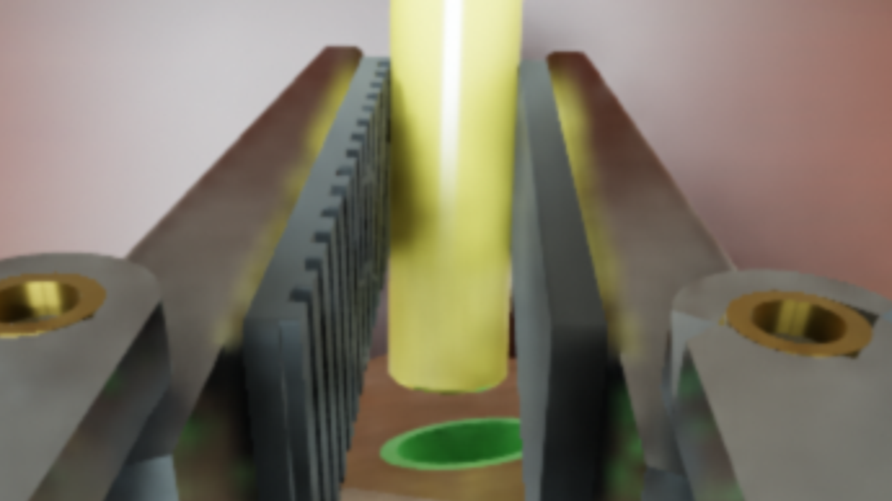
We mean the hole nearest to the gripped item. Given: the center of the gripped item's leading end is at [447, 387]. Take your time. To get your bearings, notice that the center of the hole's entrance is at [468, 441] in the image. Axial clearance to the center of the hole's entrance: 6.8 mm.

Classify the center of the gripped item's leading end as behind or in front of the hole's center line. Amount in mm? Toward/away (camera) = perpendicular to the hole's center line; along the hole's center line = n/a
behind, 0.3 mm
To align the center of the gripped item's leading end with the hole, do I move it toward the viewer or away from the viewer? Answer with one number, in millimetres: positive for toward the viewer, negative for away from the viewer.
0.3
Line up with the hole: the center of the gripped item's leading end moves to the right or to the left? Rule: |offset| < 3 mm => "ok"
ok
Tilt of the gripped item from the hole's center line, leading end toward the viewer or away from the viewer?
away
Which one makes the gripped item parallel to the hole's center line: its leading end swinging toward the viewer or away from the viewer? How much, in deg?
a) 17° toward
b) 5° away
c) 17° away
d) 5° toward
d
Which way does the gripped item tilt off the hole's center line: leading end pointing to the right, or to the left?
left
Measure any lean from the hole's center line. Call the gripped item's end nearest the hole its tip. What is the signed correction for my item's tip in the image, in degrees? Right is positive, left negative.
8°
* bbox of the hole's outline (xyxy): [396, 421, 541, 463]
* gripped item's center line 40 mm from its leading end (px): [455, 30]
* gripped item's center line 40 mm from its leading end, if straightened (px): [407, 35]
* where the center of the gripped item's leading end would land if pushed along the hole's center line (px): [454, 442]
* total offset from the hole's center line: 1.8 mm
